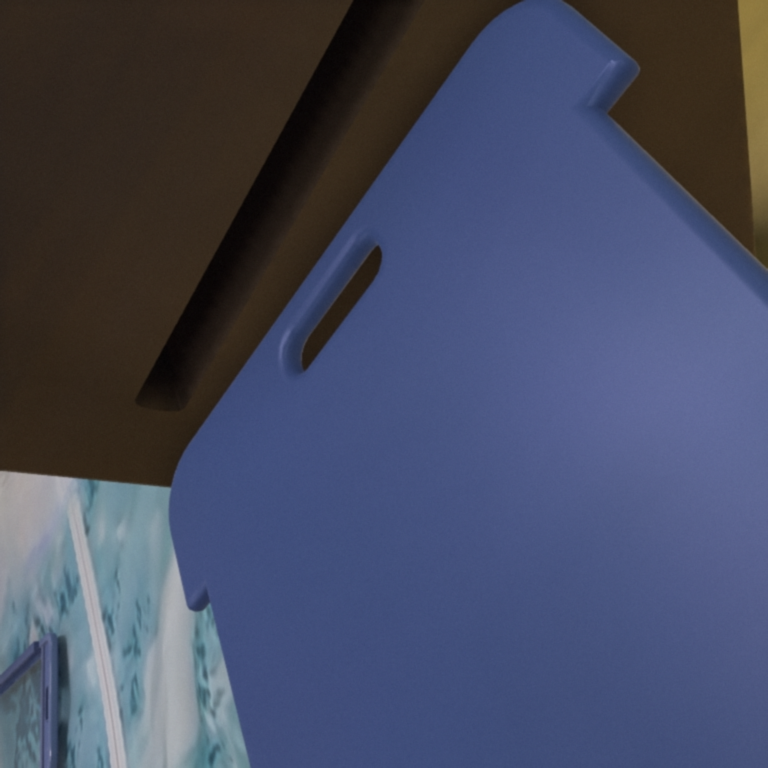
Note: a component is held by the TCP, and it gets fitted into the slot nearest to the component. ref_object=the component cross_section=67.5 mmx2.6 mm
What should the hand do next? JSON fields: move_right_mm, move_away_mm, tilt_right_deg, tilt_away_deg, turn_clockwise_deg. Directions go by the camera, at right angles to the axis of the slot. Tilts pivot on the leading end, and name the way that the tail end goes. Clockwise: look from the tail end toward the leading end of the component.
{"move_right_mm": -0.4, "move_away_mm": 2.7, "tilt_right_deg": 0, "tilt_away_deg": 2, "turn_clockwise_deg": -4}
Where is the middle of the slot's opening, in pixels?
(278, 195)
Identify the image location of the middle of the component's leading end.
(320, 269)
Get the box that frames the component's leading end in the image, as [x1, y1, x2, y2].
[174, 12, 507, 462]
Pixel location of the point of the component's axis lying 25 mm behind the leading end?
(404, 445)
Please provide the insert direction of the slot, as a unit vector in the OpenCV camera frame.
[-0.35, -0.69, 0.64]
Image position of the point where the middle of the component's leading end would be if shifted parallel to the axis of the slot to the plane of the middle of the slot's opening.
(273, 176)
